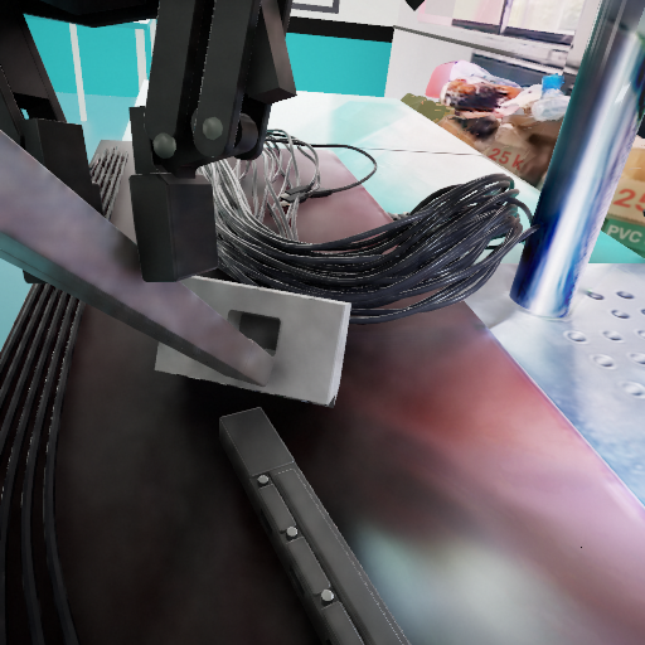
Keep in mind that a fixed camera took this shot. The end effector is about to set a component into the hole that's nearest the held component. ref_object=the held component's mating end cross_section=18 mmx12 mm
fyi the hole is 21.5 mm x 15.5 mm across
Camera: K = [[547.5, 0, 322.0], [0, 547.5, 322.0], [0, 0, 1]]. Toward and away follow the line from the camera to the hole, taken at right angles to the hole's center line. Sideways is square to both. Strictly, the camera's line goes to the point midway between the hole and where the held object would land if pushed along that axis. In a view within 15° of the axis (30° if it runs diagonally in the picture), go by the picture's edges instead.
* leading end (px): (249, 367)
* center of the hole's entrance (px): (251, 333)
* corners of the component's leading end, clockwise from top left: (233, 346), (276, 358), (266, 388), (223, 375)
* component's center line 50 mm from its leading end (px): (205, 337)
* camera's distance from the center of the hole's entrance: 21.8 cm
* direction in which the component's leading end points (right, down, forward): [0.14, 0.26, 0.96]
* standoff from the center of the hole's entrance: 3.3 mm
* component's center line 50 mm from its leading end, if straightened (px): (204, 390)
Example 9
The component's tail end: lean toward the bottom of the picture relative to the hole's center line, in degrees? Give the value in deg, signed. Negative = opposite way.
-17
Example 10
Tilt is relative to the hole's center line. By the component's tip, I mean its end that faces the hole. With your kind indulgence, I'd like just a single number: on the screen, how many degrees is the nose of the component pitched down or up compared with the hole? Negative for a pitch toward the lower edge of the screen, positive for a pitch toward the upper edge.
-17°
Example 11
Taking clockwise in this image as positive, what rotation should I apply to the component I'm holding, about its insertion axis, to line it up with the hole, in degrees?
-5°
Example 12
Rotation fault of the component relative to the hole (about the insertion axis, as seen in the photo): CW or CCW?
CW
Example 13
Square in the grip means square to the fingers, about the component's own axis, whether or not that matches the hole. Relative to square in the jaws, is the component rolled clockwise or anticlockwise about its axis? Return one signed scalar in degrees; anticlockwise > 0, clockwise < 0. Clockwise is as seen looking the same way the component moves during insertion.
-12
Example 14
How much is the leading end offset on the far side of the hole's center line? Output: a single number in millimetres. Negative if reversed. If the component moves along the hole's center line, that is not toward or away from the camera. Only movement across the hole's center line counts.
4.7
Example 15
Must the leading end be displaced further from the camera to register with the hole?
no
